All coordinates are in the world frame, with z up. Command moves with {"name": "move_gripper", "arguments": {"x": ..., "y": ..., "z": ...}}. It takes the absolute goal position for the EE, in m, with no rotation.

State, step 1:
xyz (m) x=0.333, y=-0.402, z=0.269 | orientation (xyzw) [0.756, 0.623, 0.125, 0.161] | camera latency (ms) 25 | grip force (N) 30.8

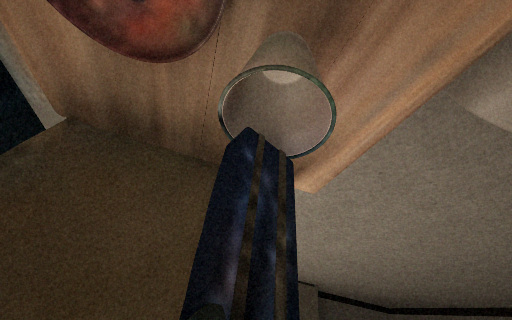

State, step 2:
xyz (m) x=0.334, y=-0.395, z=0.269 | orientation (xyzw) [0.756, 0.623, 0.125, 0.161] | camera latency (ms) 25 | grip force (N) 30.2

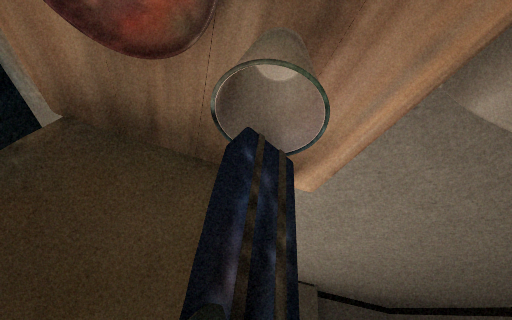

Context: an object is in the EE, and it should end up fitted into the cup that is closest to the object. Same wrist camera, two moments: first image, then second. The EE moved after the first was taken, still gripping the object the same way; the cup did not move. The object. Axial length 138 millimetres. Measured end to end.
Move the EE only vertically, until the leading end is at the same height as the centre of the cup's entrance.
{"name": "move_gripper", "arguments": {"x": 0.334, "y": -0.395, "z": 0.247}}
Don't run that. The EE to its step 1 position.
{"name": "move_gripper", "arguments": {"x": 0.333, "y": -0.402, "z": 0.269}}
